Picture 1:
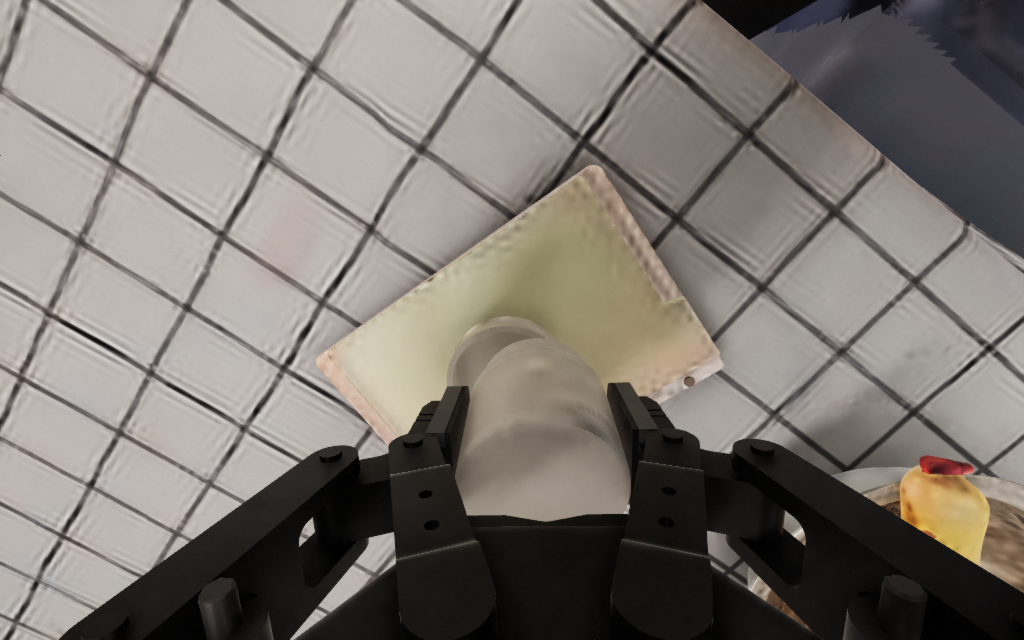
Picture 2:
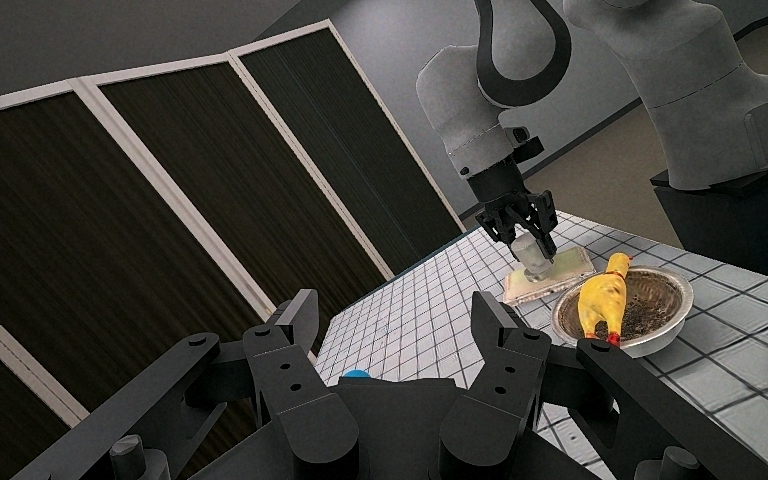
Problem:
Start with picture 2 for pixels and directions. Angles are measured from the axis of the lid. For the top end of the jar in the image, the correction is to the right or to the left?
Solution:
right

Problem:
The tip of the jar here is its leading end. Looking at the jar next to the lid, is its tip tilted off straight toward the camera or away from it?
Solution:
Its tip is tilted off away from the camera.

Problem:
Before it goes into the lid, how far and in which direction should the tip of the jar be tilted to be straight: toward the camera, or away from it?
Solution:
3.2° toward the camera

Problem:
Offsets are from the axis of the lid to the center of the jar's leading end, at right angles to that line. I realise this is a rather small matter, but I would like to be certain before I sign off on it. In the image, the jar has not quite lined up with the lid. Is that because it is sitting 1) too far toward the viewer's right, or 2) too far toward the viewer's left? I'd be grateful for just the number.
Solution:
1

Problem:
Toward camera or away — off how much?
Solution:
7.7 mm toward the camera.
